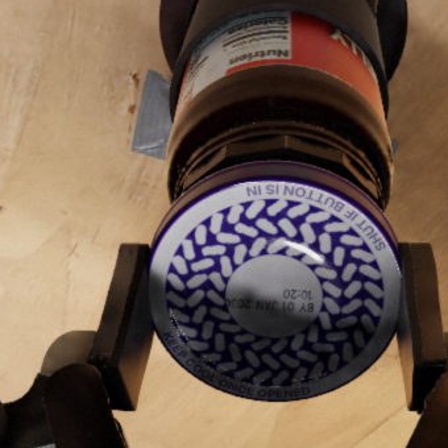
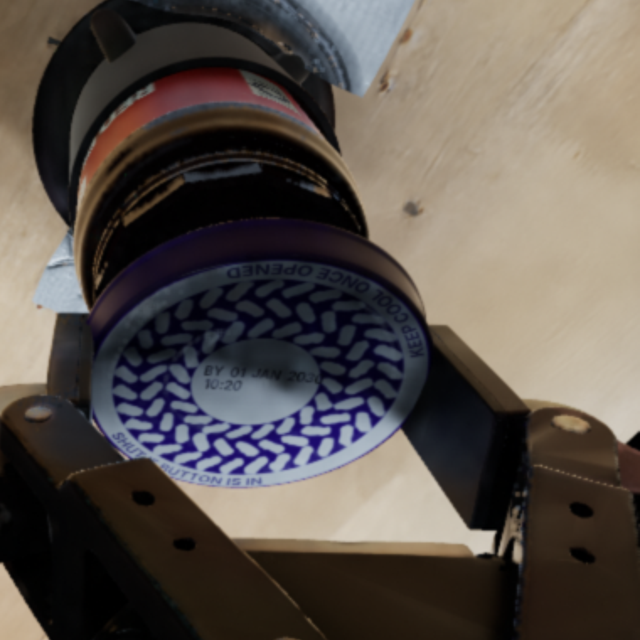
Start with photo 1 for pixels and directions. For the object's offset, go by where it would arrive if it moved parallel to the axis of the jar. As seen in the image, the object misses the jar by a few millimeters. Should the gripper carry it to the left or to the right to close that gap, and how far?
To the right, 1 mm
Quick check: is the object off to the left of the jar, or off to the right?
It's off to the left.
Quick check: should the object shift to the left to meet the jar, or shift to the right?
It should shift to the right.
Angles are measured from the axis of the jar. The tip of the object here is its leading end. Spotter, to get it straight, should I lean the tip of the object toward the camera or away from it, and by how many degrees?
Toward the camera, 16°
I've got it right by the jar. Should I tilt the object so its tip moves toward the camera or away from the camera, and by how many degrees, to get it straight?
Tip toward the camera, 16°
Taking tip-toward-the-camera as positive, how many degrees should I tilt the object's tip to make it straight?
16 degrees
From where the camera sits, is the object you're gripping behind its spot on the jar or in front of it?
In front
